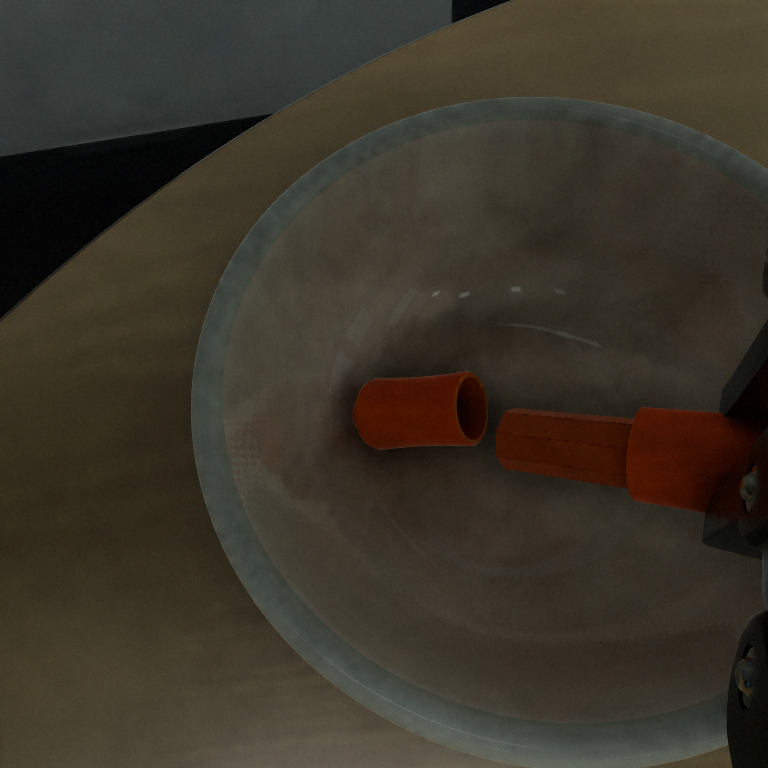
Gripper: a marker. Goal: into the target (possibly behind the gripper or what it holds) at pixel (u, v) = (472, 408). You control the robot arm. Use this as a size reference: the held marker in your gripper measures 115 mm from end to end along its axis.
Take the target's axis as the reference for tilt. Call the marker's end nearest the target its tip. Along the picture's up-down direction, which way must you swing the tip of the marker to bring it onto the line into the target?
Downward
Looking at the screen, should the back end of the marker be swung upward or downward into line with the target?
upward
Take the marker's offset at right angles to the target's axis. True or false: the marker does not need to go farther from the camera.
False
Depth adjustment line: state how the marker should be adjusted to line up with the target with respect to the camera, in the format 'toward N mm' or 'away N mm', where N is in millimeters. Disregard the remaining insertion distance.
away 3 mm
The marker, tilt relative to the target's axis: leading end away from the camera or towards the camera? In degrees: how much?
3° away
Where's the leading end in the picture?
[509, 438]
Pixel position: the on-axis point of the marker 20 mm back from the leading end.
[602, 449]
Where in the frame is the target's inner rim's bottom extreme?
[473, 440]
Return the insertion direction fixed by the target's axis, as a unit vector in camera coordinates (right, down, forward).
[-0.81, 0.08, 0.58]
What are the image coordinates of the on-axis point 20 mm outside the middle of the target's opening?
[555, 403]
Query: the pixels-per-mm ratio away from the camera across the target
2.0
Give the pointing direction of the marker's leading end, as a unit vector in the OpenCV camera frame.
[-0.78, -0.05, 0.63]
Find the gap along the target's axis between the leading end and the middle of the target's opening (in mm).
11
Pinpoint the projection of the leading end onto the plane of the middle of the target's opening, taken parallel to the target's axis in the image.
[466, 439]
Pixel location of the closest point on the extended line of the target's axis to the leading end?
[514, 405]
